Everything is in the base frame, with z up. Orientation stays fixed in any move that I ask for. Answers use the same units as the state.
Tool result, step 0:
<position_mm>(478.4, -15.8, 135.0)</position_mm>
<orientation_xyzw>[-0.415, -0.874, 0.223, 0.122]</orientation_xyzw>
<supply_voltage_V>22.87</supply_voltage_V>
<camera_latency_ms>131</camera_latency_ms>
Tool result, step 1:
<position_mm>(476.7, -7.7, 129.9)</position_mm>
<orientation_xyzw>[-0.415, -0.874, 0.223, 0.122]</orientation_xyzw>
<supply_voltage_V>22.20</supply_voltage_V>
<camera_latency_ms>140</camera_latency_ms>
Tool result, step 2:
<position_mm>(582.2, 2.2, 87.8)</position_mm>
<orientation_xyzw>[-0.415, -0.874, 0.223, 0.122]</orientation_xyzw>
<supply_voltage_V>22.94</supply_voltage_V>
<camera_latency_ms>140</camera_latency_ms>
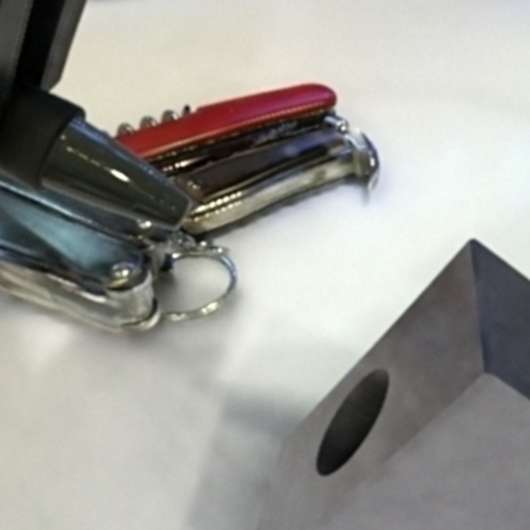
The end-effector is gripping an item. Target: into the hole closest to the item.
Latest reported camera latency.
140 ms
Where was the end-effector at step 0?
(478.4, -15.8, 135.0)
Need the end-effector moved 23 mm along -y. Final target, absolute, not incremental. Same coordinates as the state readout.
(582.2, -20.8, 87.8)
